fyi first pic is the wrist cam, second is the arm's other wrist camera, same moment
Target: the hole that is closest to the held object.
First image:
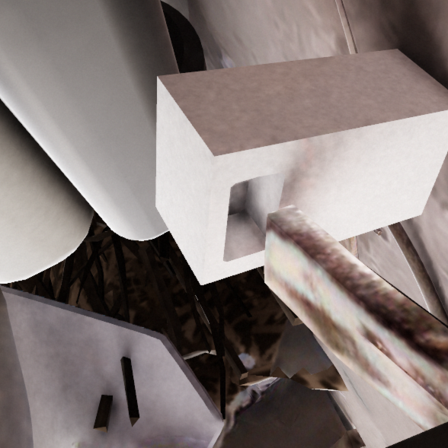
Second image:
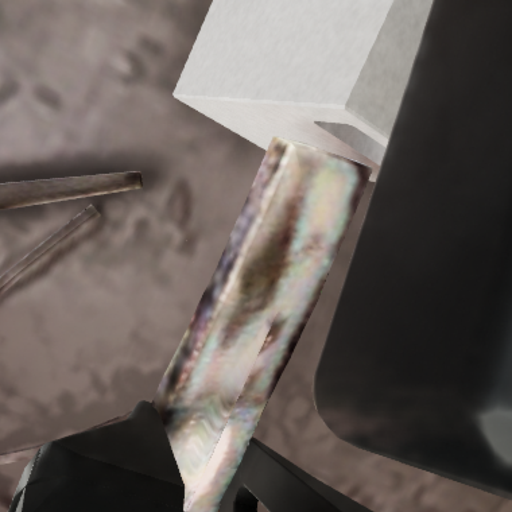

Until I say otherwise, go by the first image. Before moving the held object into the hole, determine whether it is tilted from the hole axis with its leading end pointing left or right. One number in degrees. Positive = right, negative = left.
-11
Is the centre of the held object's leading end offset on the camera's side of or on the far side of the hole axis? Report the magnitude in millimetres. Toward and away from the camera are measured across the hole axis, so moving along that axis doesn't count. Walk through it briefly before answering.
The first image: leading end at (276, 240), hole at (253, 218)
The second image: leading end at (327, 148), hole at (376, 152)
Let g be the gap along the axis, d the offset away from the first image's camera, and s the offset to the right in the first image
s ≈ 1.4 mm
In the first image it looks 8.1 mm out along the axis: 0.79 g + 0.61 d = 8.1
In the second image it looks -9.5 mm across the axis (right is positive): -0.99 d - 0.14 s = -9.5
Solving: g = 3.0 mm, d = 9.4 mm
Answer: 9.4 mm to the far side
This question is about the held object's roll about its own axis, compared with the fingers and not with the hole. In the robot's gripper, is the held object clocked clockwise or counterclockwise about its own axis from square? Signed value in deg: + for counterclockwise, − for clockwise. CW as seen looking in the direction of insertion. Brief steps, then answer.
Across its leading end, its midline runs from (261, 247) to (289, 235)
Square in the fingers, that would run from (262, 251) to (289, 230)
So it's rolled about 21° clockwise
Answer: -21
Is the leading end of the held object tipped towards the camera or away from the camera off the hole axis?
away
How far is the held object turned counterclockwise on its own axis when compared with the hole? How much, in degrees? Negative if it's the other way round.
-1
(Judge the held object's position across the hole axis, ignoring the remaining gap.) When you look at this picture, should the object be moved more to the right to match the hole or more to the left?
left
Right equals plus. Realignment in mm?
-1.4 mm
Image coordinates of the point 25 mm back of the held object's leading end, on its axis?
(341, 297)
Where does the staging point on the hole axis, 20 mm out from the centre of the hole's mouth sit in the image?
(293, 275)
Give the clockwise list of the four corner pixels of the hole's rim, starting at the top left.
(231, 183), (286, 170), (270, 248), (221, 263)
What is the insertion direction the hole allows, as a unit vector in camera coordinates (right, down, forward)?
[-0.54, -0.64, 0.55]
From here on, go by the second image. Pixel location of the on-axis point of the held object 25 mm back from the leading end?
(278, 258)
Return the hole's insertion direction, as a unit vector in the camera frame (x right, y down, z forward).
[0.42, -0.90, -0.12]
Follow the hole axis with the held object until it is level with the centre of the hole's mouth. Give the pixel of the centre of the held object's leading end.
(333, 134)
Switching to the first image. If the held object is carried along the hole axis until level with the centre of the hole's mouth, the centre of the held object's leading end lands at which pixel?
(270, 233)
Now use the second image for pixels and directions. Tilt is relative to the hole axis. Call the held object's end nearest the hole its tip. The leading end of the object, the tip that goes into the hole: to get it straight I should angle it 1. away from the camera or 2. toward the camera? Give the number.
1
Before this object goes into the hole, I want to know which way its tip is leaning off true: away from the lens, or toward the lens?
Toward the lens
